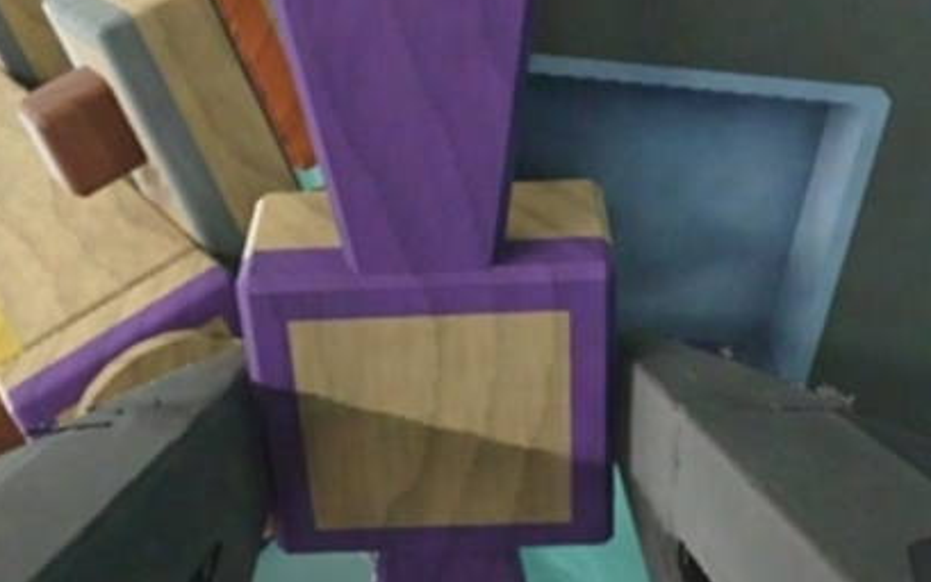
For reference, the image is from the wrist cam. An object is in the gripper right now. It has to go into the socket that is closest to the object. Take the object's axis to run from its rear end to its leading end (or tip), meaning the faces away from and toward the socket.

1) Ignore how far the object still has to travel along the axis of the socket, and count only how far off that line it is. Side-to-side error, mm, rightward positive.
-21.0 mm
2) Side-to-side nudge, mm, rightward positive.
21.0 mm
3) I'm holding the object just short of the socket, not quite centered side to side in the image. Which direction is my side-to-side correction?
Rightward.
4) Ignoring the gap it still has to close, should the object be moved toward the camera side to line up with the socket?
Yes
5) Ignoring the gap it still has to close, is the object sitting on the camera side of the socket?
No
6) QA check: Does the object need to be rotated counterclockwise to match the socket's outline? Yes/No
No
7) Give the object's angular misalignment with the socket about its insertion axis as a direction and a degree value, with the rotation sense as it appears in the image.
anticlockwise 9 deg
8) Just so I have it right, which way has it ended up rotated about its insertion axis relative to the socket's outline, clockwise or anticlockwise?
Anticlockwise
